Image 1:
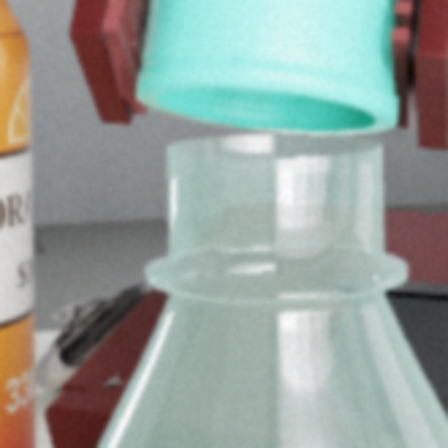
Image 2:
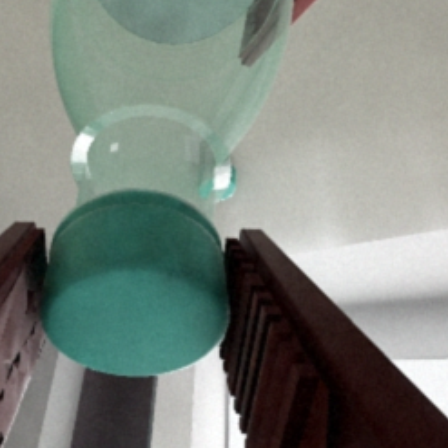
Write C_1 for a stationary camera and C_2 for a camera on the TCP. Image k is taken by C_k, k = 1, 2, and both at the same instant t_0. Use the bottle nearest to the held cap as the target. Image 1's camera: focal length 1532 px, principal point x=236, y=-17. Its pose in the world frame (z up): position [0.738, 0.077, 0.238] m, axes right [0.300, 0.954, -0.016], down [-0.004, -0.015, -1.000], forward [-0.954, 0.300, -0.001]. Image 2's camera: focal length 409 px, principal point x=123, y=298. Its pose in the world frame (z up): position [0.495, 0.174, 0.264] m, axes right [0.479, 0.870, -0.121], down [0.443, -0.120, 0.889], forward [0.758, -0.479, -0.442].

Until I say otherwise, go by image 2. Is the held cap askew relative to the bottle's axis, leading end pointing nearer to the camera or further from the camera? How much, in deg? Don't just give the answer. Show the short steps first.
Leading end at x=135, y=261
10 mm back along its center line: x=134, y=299
If it were straight, that would be at x=130, y=306
The difference has a component of 6.3 px nearer to the camera
At about 2.37 px/mm, that's 6.3 / 2.37 = 2.7 mm
Its tail end leans asin(2.7 / 10) = 16° that way, so its leading end points further from the camera
Answer: 16° further
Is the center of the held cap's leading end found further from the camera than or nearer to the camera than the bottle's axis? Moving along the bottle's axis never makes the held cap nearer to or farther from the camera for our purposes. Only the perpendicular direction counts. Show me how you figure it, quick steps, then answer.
Image 2: leading end at x=135, y=261, bottle at x=149, y=177
Image 1: leading end at x=265, y=110, bottle at x=276, y=262
Let g be the gap along the axis, d the offset away from image 2's camera, and s the offset to the right in image 2
s ≈ -0.5 mm
In image 2 it looks 15.9 mm out along the axis: 0.73 g + 0.68 d = 15.9
In image 1 it looks 18.9 mm out along the axis: 0.98 g - 0.18 d - 0.04 s = 18.9
Solving: g = 19.7 mm, d = 2.3 mm
Answer: further
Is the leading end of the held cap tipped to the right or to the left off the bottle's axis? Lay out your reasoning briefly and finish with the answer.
Leading end at x=135, y=261
10 mm back along its center line: x=134, y=299
If it were straight, that would be at x=130, y=306
The difference has a component of 3.3 px to the right
At about 5.48 px/mm, that's 3.3 / 5.48 = 0.6 mm
Its tail end leans asin(0.6 / 10) = 3° that way, so its leading end points to the left
Answer: left
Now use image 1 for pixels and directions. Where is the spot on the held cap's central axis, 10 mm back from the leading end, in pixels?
x=273, y=33
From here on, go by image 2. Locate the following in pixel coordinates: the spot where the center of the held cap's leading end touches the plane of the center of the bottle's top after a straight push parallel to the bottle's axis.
x=145, y=184
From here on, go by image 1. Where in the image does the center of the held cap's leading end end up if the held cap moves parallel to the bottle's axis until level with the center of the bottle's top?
x=268, y=266
